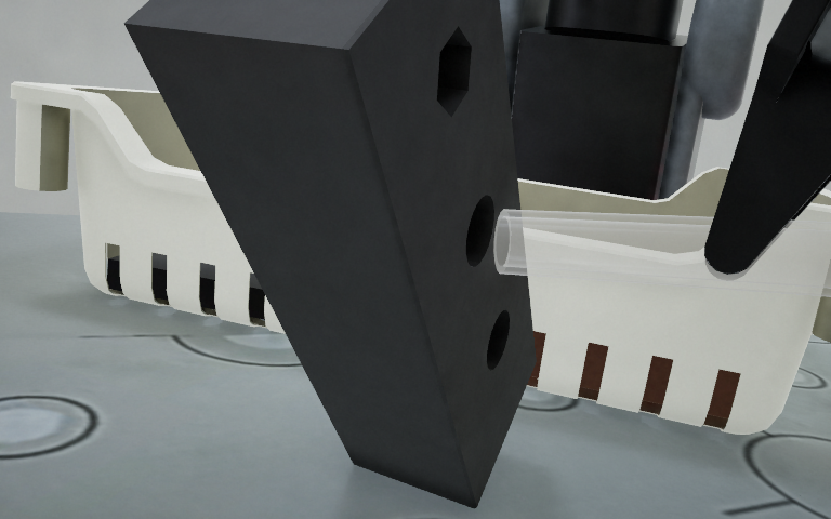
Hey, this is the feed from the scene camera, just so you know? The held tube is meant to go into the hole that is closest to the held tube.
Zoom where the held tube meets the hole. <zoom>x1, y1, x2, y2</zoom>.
<zoom>350, 30, 750, 430</zoom>
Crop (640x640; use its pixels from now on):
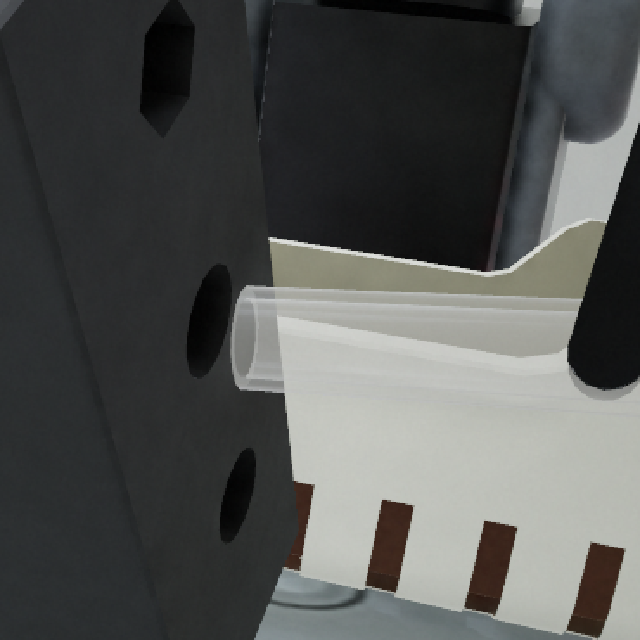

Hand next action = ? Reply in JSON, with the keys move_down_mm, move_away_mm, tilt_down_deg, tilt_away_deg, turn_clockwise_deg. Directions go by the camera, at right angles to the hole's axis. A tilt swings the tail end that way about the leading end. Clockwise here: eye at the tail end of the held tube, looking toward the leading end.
{"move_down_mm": -1.1, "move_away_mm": -9.4, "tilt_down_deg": 9, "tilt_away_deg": -2, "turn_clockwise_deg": 0}
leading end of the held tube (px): (245, 338)
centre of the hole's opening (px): (209, 321)
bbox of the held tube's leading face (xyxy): [230, 286, 258, 389]
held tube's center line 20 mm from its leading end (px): (408, 347)
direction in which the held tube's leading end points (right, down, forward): [-0.93, -0.06, 0.37]
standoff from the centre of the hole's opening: 0.2 cm
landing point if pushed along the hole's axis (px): (231, 335)
